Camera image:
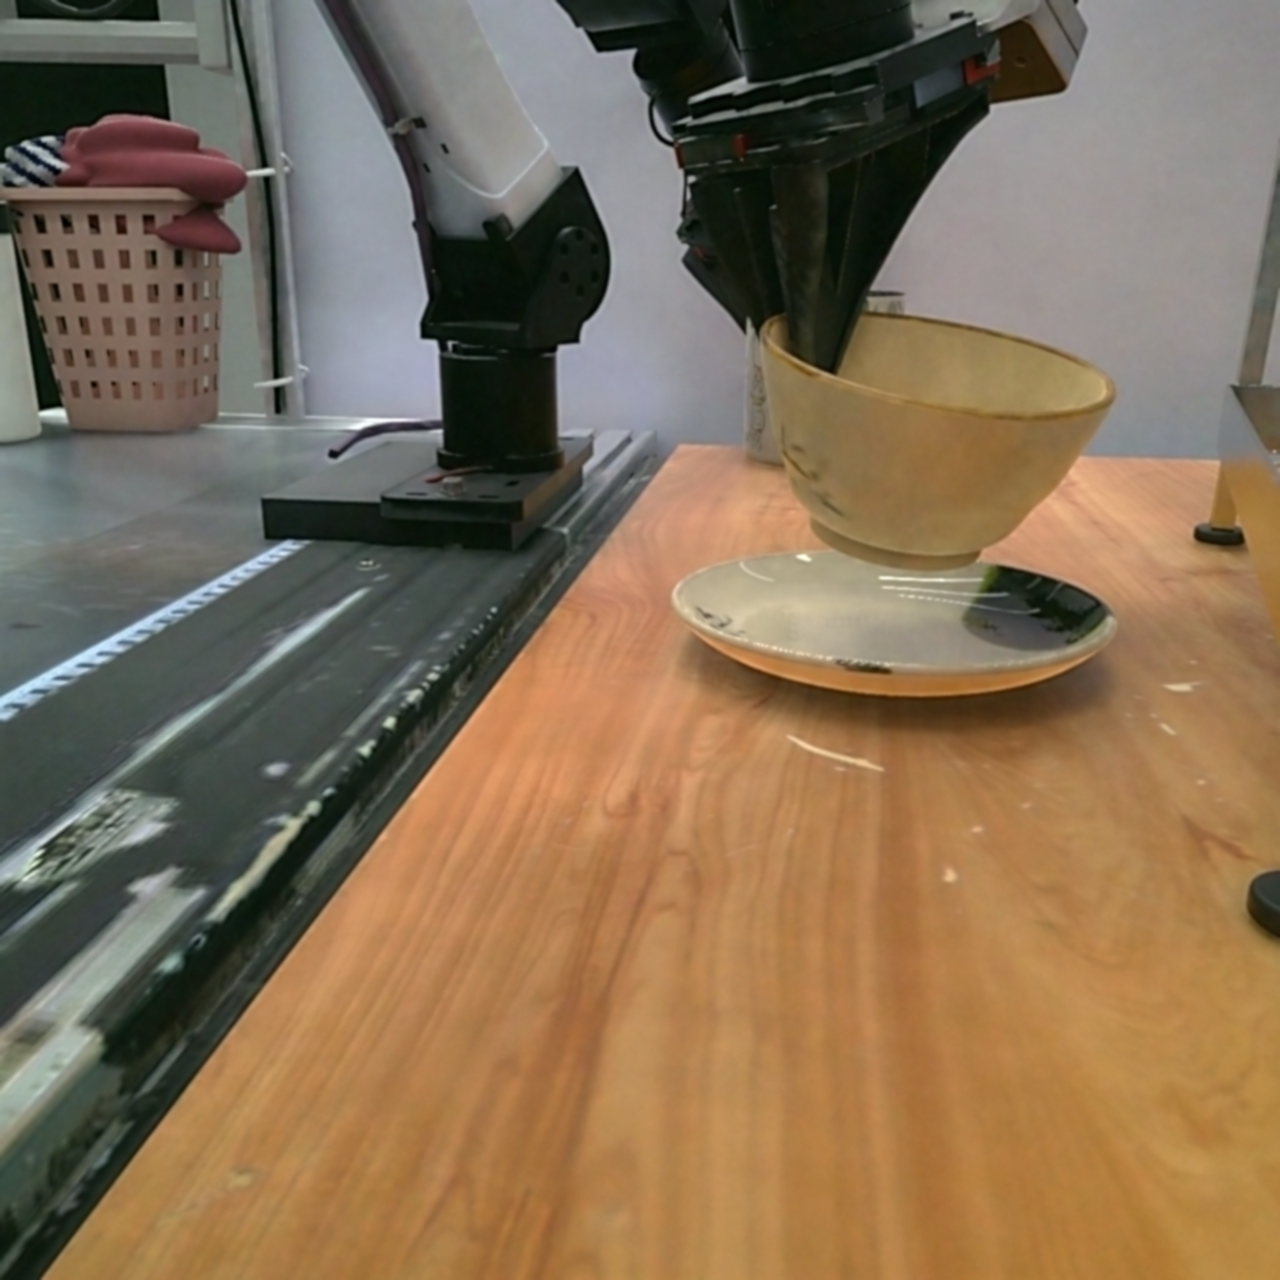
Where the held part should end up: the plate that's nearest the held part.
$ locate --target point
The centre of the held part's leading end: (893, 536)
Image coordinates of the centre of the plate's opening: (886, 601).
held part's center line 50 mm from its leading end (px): (924, 394)
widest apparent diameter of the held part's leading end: 175 px
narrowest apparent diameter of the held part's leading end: 63 px
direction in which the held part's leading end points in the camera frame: [-0.10, 0.88, 0.47]
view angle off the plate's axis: 74.0 degrees
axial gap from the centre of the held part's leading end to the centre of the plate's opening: 23.6 mm
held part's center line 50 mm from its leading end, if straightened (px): (904, 389)
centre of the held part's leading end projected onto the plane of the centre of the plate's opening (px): (889, 602)

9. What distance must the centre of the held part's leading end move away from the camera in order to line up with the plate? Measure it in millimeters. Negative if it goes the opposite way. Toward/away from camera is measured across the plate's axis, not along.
1.5

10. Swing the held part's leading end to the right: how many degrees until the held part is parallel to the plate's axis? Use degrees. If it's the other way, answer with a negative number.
7.3

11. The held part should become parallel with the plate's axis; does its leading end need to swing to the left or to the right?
right

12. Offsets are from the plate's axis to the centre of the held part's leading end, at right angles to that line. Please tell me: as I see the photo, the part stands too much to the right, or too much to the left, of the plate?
Too much to the right

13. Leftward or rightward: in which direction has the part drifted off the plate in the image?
Rightward

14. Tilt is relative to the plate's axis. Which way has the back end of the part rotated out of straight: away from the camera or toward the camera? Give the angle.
Toward the camera, 8.4°
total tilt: 11.1 degrees
